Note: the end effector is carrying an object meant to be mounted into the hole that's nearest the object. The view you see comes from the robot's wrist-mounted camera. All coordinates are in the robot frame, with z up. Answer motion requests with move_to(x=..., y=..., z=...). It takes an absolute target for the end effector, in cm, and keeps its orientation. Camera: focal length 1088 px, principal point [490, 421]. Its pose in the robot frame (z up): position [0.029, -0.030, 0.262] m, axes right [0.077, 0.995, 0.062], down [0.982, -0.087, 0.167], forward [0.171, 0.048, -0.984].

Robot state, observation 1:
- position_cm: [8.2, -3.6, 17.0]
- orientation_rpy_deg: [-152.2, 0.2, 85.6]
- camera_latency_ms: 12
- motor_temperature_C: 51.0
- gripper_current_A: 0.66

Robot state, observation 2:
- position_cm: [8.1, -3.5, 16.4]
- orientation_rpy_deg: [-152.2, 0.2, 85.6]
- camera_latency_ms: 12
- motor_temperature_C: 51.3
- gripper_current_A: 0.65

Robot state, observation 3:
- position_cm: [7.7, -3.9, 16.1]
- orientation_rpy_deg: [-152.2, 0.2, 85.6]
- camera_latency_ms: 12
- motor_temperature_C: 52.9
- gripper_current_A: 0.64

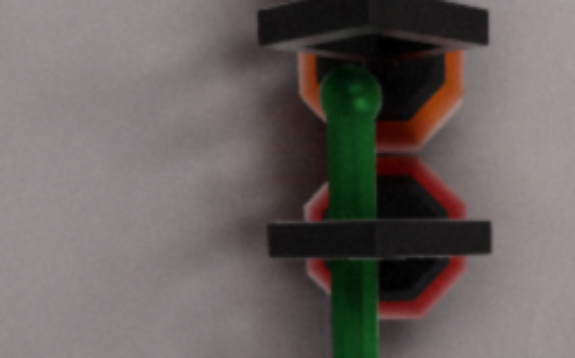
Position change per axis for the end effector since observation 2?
[-0.4, -0.4, -0.3]
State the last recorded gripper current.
0.64 A
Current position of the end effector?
[7.7, -3.9, 16.1]
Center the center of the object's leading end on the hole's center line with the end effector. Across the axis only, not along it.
move_to(x=7.7, y=-3.7, z=16.4)
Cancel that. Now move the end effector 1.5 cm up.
move_to(x=7.7, y=-3.9, z=17.6)
